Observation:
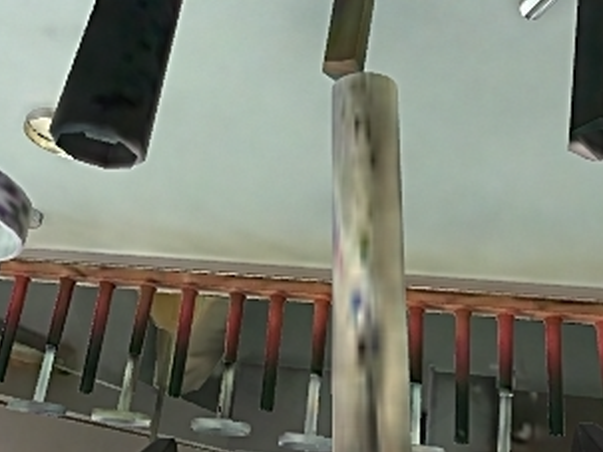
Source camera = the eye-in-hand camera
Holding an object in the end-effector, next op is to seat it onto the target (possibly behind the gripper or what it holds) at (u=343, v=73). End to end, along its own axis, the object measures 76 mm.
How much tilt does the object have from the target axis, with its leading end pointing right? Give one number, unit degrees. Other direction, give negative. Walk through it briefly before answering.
Leading end at (364, 90)
50 mm back along its center line: (370, 359)
If it were straight, that would be at (336, 356)
The difference has a component of 34.2 px right
At about 6.16 px/mm, that's 34.2 / 6.16 = 5.6 mm
Its rear end leans asin(5.6 / 50) = 6° that way, so its leading end points left
=> -6

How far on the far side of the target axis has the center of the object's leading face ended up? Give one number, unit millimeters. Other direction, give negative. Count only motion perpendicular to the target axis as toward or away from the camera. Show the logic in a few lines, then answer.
Leading end at (364, 90), target at (343, 73)
Gap along the axis ≈ 6.7 mm
Pushed straight on, it lands at (367, 60)
Its miss has a component of 16.0 px to the near side
Scale that way ≈ 3.0 px/mm
Offset = 16.0 / 3.0 = 5.3 mm
=> -5.3

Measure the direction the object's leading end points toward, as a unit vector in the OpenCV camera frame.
[0.00, -0.95, 0.33]

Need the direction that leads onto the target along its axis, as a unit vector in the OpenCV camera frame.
[0.11, -0.93, 0.34]

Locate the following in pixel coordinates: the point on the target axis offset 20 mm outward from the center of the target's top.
(332, 164)

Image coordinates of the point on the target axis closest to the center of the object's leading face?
(339, 103)

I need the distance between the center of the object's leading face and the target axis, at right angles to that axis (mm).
7.0
